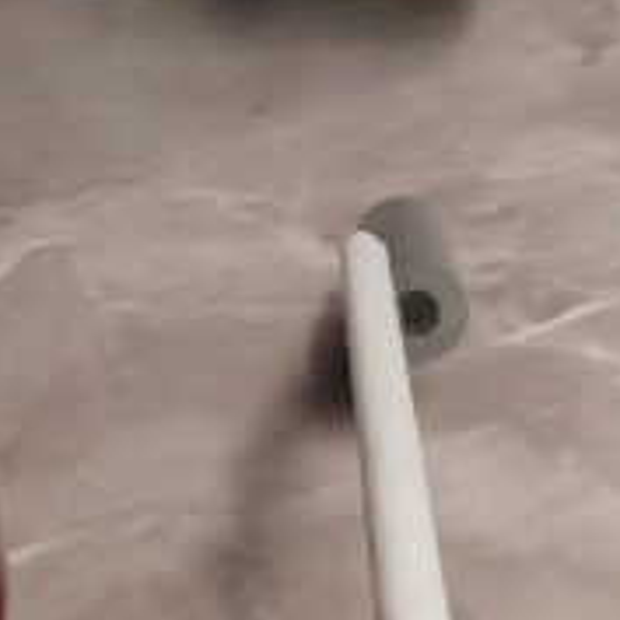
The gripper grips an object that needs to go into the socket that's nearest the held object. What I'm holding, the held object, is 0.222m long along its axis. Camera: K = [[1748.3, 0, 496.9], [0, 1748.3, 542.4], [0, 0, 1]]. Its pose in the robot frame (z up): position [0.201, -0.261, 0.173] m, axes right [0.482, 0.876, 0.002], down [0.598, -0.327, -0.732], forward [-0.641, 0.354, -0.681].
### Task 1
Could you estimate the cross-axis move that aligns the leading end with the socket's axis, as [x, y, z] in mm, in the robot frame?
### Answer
[6.2, 5.2, -11.7]
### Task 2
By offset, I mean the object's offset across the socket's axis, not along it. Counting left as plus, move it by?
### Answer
-5.7 mm
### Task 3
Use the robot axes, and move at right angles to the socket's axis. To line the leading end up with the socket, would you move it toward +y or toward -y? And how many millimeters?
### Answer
+y, 5.2 mm
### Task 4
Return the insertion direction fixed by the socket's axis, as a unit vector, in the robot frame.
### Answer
[-0.88, 0.36, -0.30]
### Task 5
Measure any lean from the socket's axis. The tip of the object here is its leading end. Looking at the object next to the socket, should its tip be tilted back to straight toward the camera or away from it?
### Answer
Its tip should be tilted back away from the camera.
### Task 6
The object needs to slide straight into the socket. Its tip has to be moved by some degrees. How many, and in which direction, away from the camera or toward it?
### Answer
2.9 degrees, away from the camera.
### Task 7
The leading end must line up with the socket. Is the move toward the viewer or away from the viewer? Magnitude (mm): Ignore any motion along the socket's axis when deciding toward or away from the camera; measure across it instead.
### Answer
away, 13.0 mm
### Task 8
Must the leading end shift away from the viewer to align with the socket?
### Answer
yes
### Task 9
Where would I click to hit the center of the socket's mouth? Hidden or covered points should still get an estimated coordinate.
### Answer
(416, 313)
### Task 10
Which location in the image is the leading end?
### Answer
(360, 237)
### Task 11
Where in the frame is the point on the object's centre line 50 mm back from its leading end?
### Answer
(379, 380)
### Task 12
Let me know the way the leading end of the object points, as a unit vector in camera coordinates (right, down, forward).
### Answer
[-0.11, -0.47, 0.88]
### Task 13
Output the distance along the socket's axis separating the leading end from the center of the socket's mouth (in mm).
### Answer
3.3 mm
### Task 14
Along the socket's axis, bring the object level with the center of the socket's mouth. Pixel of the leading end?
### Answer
(359, 231)
